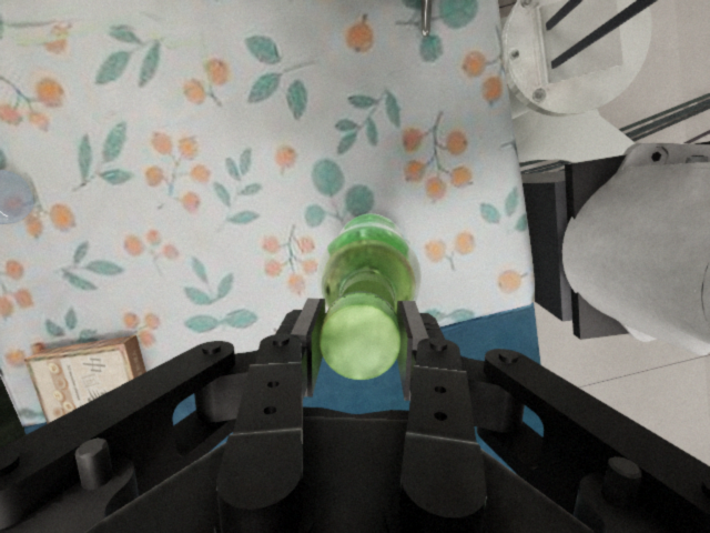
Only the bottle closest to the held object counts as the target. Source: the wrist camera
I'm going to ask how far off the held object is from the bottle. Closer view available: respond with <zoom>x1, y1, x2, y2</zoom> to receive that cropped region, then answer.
<zoom>300, 250, 420, 370</zoom>
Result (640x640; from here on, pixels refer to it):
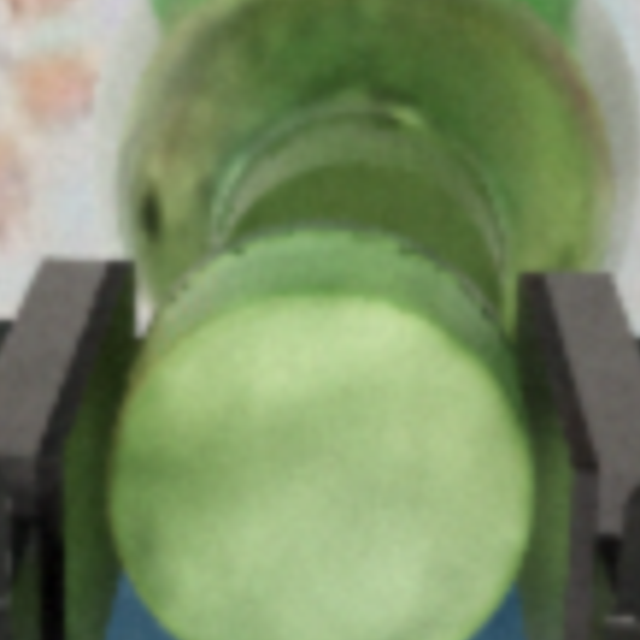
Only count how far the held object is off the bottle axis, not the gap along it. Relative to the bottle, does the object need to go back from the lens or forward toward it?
Forward toward the lens, 2.3 mm.
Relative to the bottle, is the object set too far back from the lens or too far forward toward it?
Too far back from the lens, 2.3 mm.
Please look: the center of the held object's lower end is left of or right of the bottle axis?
left
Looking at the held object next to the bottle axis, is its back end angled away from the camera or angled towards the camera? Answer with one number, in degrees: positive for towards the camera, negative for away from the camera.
0
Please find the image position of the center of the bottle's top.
(355, 307)
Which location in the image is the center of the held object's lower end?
(325, 411)
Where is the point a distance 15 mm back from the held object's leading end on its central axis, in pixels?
(320, 489)
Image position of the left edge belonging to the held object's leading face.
(128, 394)
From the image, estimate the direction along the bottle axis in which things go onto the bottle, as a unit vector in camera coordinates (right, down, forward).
[0.05, -0.20, 0.98]
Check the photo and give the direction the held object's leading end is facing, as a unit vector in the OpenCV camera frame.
[0.04, -0.20, 0.98]
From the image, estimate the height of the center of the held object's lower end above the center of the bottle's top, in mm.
19.4 mm
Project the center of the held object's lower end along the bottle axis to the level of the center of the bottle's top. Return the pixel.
(333, 330)
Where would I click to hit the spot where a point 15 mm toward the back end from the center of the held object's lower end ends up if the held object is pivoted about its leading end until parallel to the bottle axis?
(317, 489)
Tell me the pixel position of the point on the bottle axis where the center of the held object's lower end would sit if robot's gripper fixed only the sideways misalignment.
(349, 385)
